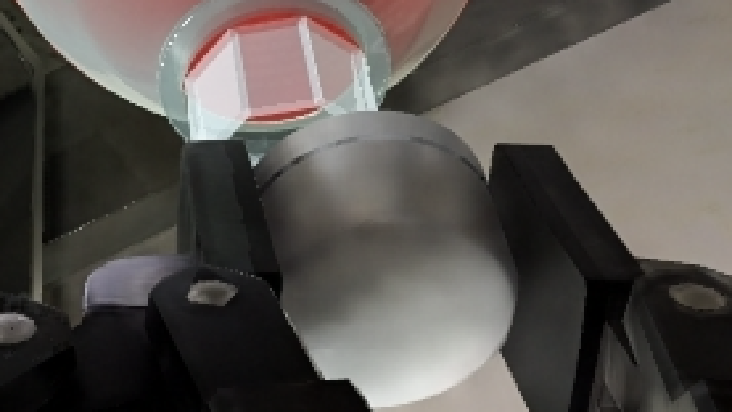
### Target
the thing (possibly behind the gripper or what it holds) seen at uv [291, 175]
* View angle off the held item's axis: 41 deg
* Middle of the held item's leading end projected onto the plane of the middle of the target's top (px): [352, 172]

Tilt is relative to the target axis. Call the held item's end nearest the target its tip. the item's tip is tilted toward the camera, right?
no

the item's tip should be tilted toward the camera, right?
yes
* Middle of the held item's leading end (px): [361, 209]
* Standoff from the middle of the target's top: 7 mm
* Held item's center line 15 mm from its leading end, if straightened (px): [381, 298]
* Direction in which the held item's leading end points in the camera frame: [-0.04, -0.62, 0.78]
